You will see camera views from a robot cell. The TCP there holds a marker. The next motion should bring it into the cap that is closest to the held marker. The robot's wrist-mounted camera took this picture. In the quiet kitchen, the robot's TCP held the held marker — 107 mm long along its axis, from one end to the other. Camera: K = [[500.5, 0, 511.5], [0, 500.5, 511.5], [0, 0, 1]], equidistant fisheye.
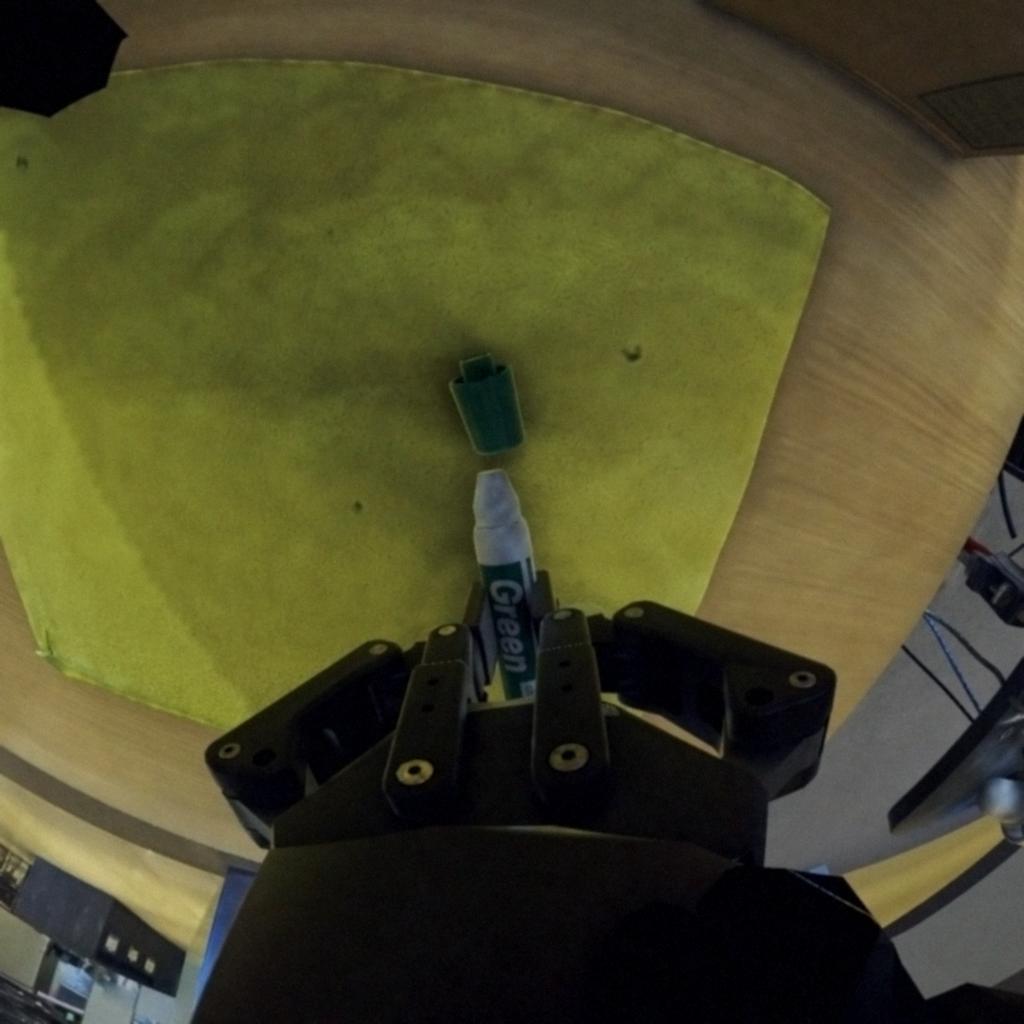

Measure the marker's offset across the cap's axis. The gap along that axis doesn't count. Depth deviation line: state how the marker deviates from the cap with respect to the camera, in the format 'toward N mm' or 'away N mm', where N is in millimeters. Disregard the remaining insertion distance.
toward 1.6 mm
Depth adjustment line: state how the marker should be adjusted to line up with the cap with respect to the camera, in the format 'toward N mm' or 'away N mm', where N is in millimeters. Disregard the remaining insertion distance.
away 1.6 mm
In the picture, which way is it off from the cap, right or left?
left
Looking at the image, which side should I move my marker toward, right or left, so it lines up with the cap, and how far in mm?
Right, 5.3 mm
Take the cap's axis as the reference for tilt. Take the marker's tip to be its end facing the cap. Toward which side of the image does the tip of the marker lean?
Right
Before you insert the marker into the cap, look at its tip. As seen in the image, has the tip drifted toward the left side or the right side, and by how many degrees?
The right side, 7.1 degrees
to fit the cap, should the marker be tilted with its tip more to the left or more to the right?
left
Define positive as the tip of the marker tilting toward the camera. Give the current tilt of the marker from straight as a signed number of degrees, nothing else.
-15.9
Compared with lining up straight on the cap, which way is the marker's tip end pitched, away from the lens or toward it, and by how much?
Away from the lens, 15.9°
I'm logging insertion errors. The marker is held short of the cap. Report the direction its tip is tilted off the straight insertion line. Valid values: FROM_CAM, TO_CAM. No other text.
FROM_CAM
